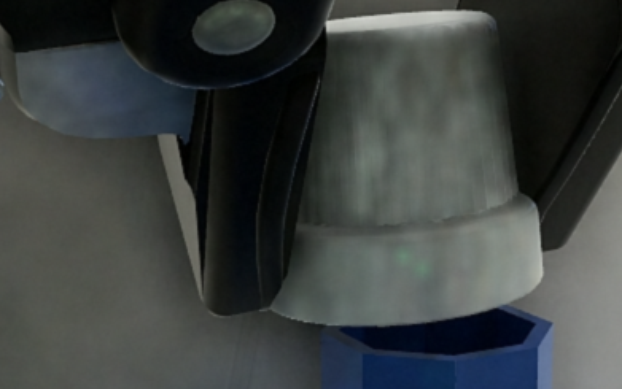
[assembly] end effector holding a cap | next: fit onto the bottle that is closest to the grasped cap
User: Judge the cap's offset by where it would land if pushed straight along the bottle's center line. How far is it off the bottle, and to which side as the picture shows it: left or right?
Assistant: 3.2 mm to the left
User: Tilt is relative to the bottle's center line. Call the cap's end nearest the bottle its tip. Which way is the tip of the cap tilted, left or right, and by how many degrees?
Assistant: Right, 6 degrees
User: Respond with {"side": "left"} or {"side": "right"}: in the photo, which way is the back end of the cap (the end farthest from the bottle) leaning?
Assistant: {"side": "left"}
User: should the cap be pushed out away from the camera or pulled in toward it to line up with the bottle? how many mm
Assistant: pulled in toward the camera, 5.6 mm
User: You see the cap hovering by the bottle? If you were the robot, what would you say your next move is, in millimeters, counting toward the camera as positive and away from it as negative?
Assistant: +5.6 mm
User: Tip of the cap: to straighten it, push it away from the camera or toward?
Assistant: Toward
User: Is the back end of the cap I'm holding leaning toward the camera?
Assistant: Yes.
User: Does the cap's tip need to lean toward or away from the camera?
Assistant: It needs to lean toward the camera.
